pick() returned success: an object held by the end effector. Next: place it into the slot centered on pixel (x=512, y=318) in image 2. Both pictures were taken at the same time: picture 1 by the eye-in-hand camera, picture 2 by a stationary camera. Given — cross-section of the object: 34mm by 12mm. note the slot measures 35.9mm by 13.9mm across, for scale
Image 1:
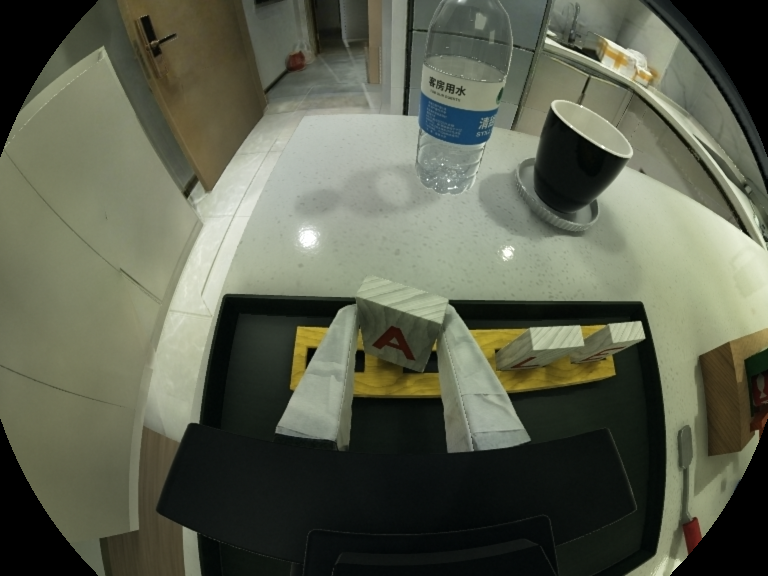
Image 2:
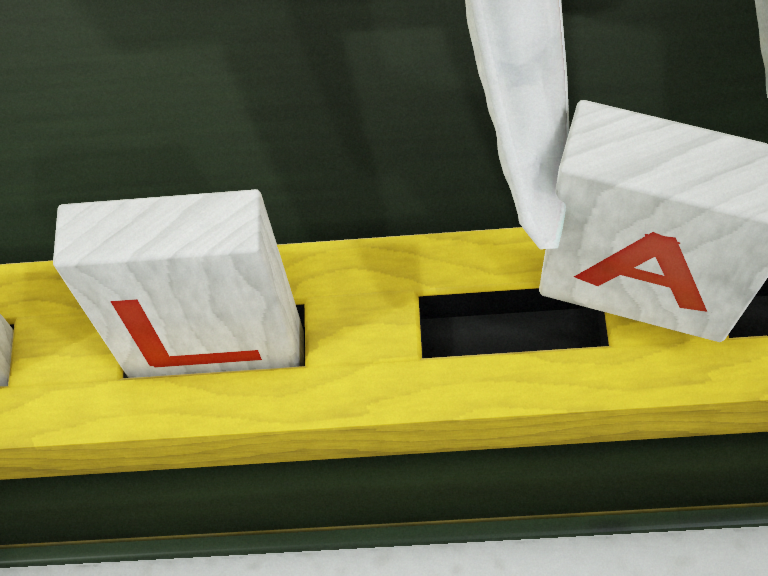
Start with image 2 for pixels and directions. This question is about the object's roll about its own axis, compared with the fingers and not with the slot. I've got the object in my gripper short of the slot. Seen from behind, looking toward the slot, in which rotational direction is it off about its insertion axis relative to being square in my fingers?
Clockwise
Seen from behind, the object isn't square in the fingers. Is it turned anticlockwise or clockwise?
clockwise
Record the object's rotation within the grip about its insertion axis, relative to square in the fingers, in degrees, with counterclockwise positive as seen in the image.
-19°
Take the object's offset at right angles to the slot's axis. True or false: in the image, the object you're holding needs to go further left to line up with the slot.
True
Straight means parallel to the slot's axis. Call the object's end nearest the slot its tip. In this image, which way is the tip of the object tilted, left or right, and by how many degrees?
Left, 2 degrees
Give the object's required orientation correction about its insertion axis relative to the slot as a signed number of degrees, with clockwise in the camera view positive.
-20°
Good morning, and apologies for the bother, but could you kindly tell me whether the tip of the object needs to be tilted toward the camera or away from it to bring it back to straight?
Toward
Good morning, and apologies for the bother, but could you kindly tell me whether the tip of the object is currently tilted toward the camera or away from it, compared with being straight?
Away
